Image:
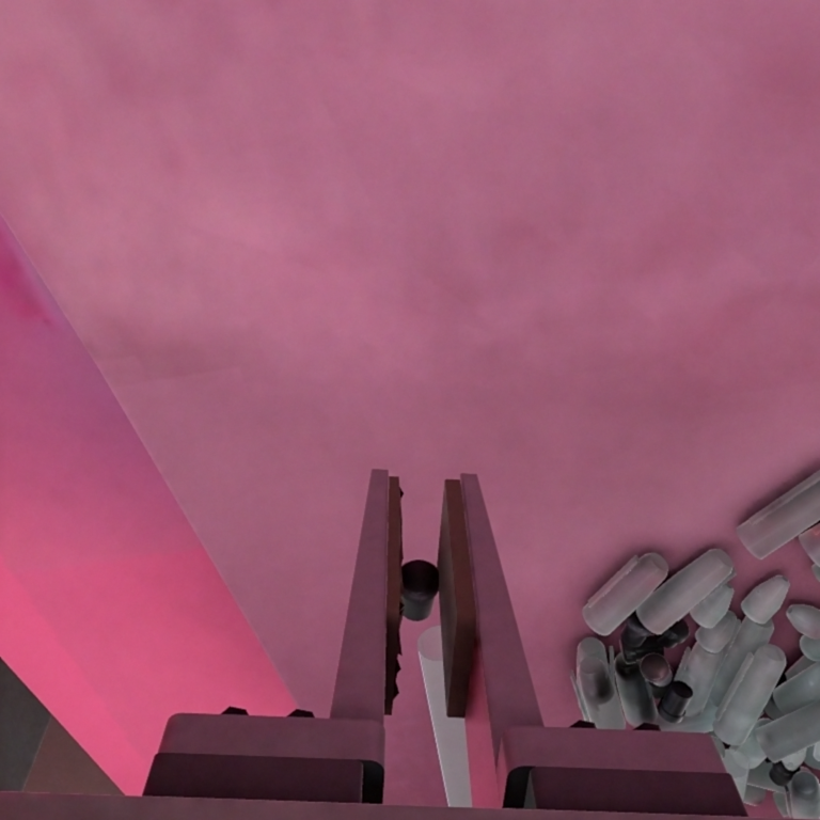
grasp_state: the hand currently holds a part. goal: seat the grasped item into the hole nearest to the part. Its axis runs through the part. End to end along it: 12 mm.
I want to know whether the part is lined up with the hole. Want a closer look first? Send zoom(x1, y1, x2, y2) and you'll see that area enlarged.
zoom(350, 550, 490, 690)
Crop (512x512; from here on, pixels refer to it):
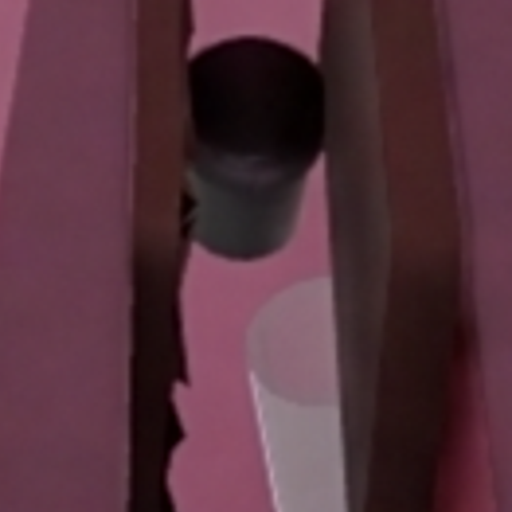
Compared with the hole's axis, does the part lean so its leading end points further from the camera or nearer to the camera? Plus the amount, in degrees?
13° further
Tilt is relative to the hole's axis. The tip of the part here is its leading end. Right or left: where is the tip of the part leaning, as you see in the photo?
left
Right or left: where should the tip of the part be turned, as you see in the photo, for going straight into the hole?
right
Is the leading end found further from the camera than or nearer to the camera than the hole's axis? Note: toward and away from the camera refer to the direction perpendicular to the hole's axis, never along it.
further
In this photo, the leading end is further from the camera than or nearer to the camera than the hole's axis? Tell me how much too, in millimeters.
1 mm further
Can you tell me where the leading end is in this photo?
[241, 206]
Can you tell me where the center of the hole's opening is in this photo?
[326, 341]
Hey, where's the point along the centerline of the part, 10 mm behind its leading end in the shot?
[250, 111]
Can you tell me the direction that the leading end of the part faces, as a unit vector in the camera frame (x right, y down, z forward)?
[-0.04, 0.68, 0.74]
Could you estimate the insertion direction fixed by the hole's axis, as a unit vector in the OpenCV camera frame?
[0.13, 0.81, 0.57]
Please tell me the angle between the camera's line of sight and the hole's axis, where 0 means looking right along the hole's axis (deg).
40
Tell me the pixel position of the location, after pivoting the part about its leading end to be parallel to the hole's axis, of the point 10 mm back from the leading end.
[217, 81]
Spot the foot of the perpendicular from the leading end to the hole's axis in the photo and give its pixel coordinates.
[302, 206]
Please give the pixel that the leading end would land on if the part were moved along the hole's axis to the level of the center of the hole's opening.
[267, 340]
